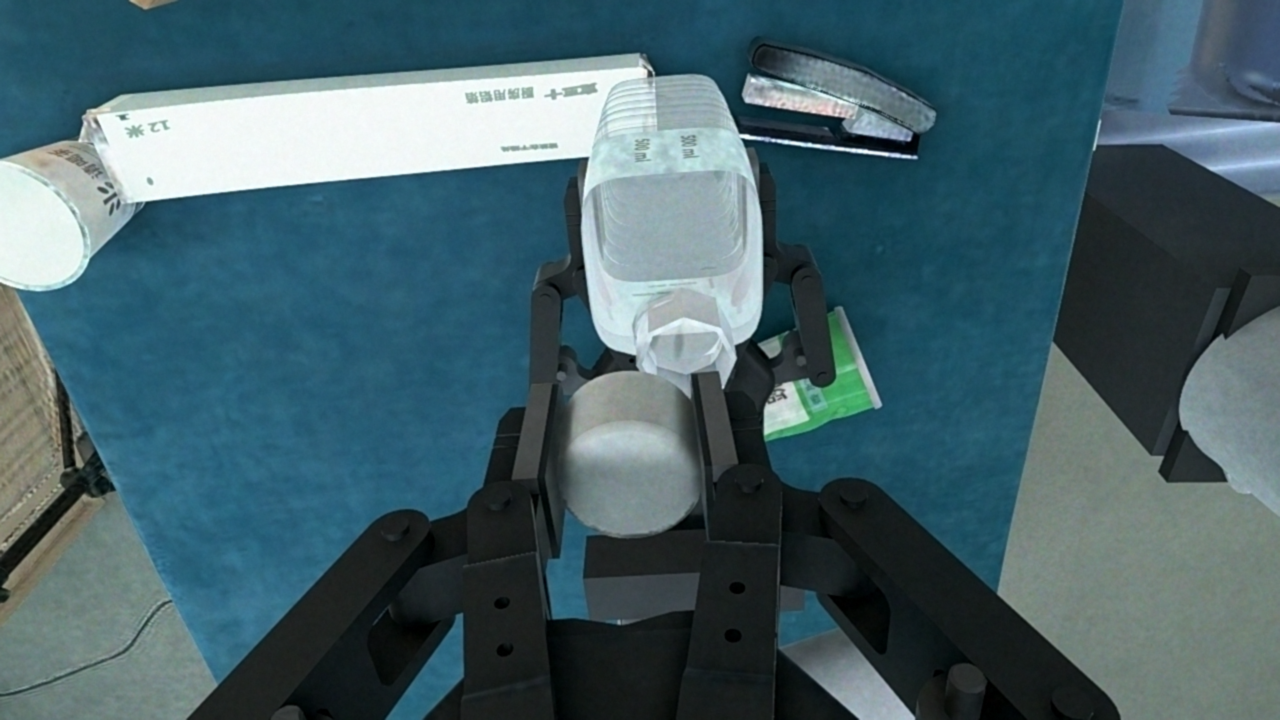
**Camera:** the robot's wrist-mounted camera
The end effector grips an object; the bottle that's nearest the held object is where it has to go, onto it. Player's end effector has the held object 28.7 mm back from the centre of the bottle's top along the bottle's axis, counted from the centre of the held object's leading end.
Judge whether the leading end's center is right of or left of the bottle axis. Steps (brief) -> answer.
Leading end at (629, 428), bottle at (686, 362)
Gap along the axis ≈ 28.7 mm
Pushed straight on, it lands at (631, 365)
Its miss has a component of 54.9 px left
Scale that way ≈ 3.78 px/mm
Offset = 54.9 / 3.78 = 14.5 mm
So: left
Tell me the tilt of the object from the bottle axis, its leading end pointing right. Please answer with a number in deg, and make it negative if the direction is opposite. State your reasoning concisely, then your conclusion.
Leading end at (629, 428)
20 mm back along its center line: (629, 483)
If it were straight, that would be at (628, 483)
The difference has a component of 1.4 px right
At about 4.67 px/mm, that's 1.4 / 4.67 = 0.3 mm
Its tail end leans asin(0.3 / 20) = 1° that way, so its leading end points left
So: -1
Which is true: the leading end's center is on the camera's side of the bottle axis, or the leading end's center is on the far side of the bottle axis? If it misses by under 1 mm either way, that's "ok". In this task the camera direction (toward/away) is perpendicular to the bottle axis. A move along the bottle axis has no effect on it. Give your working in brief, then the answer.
Leading end at (629, 428), bottle at (686, 362)
Gap along the axis ≈ 28.7 mm
Pushed straight on, it lands at (631, 365)
Its miss has a component of 1.9 px away from the camera
Scale that way ≈ 3.23 px/mm
Offset = 1.9 / 3.23 = 0.6 mm
So: ok
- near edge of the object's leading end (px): (626, 370)
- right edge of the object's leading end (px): (698, 426)
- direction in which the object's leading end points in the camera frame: [-0.01, -0.52, 0.86]
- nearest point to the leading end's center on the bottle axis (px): (691, 425)
